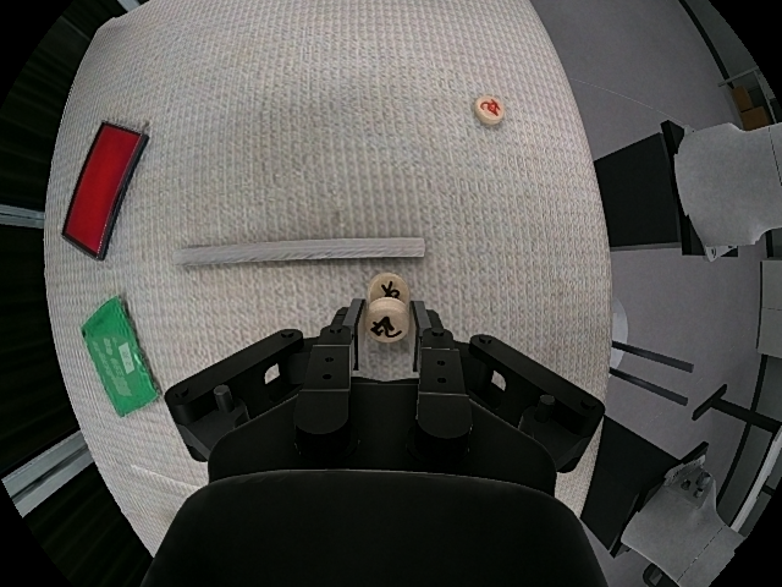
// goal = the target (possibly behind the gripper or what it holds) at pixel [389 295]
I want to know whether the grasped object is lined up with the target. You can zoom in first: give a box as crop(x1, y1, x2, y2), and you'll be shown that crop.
crop(310, 240, 440, 370)
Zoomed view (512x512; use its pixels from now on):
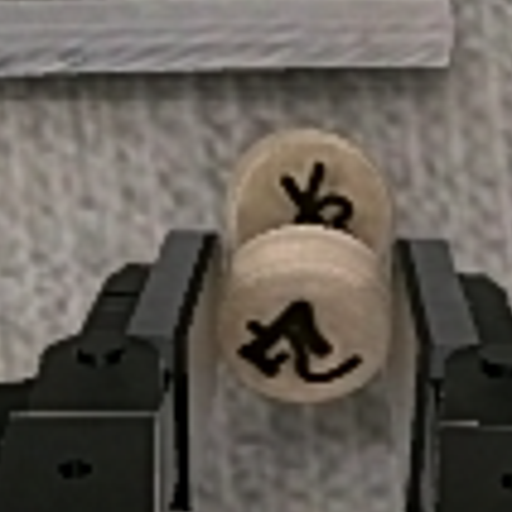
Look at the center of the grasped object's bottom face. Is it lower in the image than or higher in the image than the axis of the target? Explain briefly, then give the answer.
Leading end at (305, 291), target at (313, 217)
Gap along the axis ≈ 9.1 mm
Pushed straight on, it lands at (300, 283)
Its miss has a component of 65.7 px toward the bottom of the picture
Scale that way ≈ 6.71 px/mm
Offset = 65.7 / 6.71 = 9.8 mm
Final answer: lower
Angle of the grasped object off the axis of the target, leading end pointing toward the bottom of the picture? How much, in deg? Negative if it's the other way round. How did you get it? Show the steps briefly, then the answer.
Leading end at (305, 291)
10 mm back along its center line: (304, 335)
If it were straight, that would be at (310, 301)
The difference has a component of 34.5 px toward the bottom of the picture
At about 7.4 px/mm, that's 34.5 / 7.4 = 4.7 mm
Its rear end leans asin(4.7 / 10) = 28° that way, so its leading end points toward the top of the picture
Final answer: -28
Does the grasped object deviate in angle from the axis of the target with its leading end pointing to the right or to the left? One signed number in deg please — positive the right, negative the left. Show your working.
Leading end at (305, 291)
10 mm back along its center line: (304, 335)
If it were straight, that would be at (310, 301)
The difference has a component of 5.8 px to the left
At about 7.57 px/mm, that's 5.8 / 7.57 = 0.8 mm
Its rear end leans asin(0.8 / 10) = 5° that way, so its leading end points to the right
Final answer: 5
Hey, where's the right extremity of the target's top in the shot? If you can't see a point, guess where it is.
(392, 216)
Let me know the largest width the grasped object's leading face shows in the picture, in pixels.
170 px
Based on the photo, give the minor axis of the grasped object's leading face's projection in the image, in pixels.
136 px
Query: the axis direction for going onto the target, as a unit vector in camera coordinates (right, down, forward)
[-0.08, -0.07, 0.99]
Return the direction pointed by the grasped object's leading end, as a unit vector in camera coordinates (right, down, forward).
[0.00, -0.53, 0.85]
